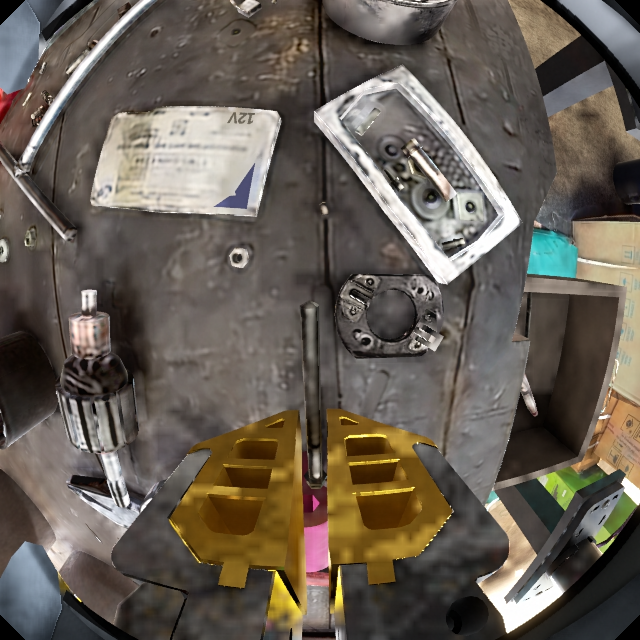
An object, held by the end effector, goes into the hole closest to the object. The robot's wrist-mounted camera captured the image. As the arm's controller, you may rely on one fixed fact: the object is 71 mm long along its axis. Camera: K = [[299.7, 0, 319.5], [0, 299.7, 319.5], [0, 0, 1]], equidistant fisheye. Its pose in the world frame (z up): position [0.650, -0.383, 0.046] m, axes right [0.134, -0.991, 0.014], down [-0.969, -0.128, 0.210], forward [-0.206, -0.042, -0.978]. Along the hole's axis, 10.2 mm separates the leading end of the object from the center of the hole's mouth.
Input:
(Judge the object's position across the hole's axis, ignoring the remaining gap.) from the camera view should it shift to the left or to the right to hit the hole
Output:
to the left
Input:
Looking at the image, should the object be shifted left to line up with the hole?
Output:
Yes
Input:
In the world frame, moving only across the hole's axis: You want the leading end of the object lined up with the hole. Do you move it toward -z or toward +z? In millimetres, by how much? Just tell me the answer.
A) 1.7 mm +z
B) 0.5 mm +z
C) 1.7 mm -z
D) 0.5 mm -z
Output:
A
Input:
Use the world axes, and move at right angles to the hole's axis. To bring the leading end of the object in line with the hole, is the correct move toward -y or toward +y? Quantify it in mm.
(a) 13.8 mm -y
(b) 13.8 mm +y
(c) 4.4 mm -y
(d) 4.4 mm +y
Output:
d
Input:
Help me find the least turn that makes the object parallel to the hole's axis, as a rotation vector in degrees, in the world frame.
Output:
[-1, 10, 0]
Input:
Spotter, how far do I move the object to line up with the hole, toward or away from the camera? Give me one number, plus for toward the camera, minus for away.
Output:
+1.5 mm
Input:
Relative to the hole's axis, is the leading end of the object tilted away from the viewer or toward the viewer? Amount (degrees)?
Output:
10° away
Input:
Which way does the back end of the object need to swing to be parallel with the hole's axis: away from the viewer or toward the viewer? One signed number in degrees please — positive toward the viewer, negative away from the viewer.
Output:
-10
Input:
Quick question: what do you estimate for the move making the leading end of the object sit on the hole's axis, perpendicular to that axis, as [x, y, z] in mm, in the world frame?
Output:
[-0.7, 4.4, 1.7]
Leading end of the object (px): (315, 482)
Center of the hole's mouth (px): (305, 503)
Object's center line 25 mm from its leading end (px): (313, 436)
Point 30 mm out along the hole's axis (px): (301, 444)
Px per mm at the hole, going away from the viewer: 1.8
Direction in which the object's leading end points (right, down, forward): [0.02, 0.93, 0.37]
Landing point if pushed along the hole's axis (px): (316, 500)
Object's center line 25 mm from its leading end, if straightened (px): (314, 429)
